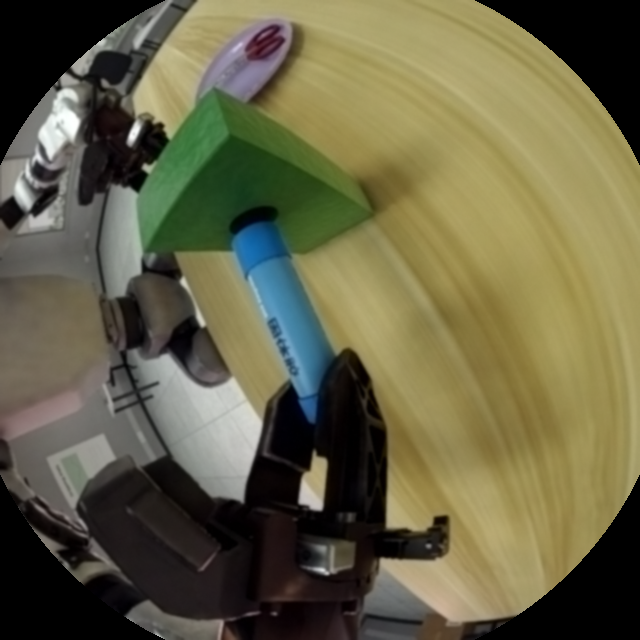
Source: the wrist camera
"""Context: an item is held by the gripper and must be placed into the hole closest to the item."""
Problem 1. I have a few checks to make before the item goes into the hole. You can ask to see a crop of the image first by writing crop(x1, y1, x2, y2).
crop(120, 170, 350, 400)
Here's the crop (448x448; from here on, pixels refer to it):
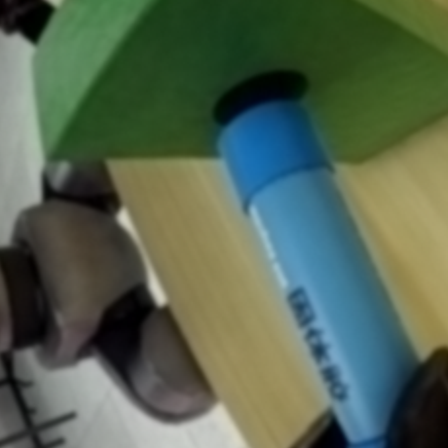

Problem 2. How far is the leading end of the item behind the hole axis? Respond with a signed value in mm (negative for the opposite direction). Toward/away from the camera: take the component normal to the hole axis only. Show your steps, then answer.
Leading end at (263, 130), hole at (261, 100)
Gap along the axis ≈ 7.5 mm
Pushed straight in, it lands at (255, 107)
Its miss has a component of 5.0 px away from the viewer
Scale that way ≈ 1.6 px/mm
Offset = 5.0 / 1.6 = 3.1 mm
Answer: 3.1

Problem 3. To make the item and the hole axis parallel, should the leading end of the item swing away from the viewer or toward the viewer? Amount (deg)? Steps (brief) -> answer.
If it were straight, the item would be seen about 66° from end-on
It's seen about 60° from end-on
Its back end leans 66 - 60 = 6° toward the viewer, so its leading end points away from the viewer
Answer: 6 degrees toward
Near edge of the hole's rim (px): (253, 76)
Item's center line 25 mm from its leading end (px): (295, 207)
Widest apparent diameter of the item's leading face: 96 px
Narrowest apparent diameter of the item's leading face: 47 px
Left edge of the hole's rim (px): (213, 119)
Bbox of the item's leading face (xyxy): [218, 99, 307, 157]
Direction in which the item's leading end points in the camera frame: [-0.42, -0.90, 0.11]
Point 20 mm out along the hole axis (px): (284, 162)
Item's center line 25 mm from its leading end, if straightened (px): (293, 211)
